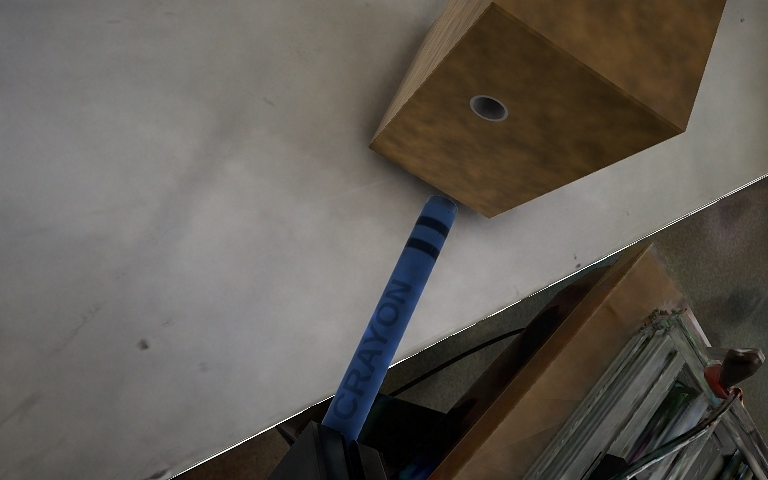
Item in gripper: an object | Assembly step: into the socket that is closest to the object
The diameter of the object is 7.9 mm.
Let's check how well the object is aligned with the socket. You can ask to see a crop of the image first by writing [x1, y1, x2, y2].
[230, 0, 540, 310]
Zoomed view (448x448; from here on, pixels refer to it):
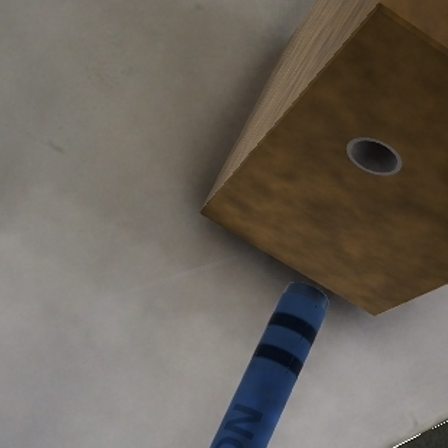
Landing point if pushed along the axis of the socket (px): (377, 139)
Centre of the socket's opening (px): (373, 156)
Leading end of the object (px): (308, 292)
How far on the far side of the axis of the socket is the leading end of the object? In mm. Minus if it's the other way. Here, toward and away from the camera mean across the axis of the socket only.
-5.2
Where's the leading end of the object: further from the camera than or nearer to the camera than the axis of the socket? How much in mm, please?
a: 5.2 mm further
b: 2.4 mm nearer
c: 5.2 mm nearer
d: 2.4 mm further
c
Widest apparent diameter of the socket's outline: 49 px
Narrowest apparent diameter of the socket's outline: 28 px
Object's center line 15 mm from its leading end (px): (272, 372)
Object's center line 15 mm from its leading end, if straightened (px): (272, 372)
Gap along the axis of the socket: 31.5 mm
